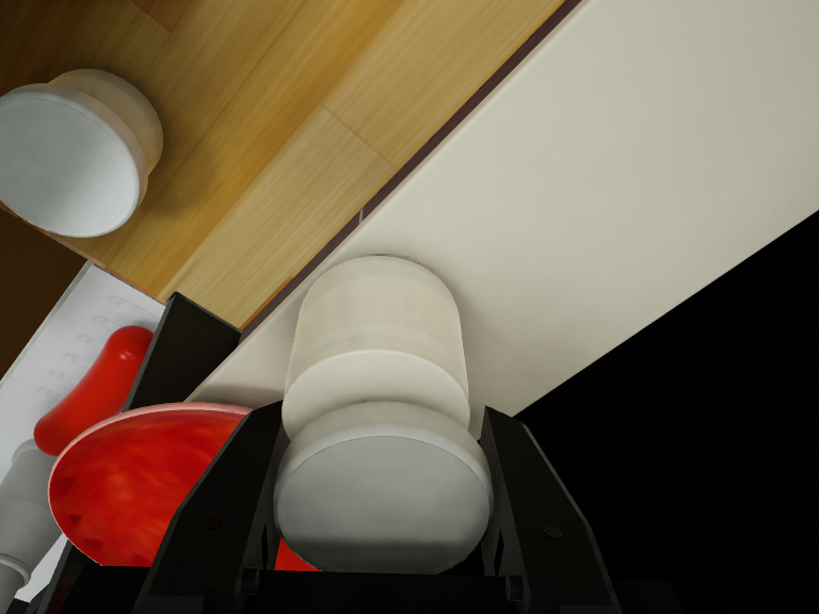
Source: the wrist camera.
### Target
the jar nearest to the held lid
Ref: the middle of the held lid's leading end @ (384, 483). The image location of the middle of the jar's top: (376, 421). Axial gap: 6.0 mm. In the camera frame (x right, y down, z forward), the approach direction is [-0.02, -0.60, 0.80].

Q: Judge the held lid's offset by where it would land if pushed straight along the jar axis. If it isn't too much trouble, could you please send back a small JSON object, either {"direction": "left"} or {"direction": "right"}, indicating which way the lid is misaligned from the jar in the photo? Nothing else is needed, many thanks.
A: {"direction": "right"}
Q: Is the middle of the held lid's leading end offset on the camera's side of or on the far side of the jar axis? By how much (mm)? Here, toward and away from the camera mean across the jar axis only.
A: far side, 12.7 mm
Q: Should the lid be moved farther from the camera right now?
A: No
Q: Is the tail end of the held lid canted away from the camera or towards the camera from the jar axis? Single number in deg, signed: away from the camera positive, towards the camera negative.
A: -8
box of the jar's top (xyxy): [282, 351, 470, 479]
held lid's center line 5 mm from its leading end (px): (384, 501)
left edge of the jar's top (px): (280, 420)
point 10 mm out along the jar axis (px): (375, 460)
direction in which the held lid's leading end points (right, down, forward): [-0.02, -0.49, 0.87]
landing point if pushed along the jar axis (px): (385, 461)
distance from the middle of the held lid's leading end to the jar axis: 12.9 mm
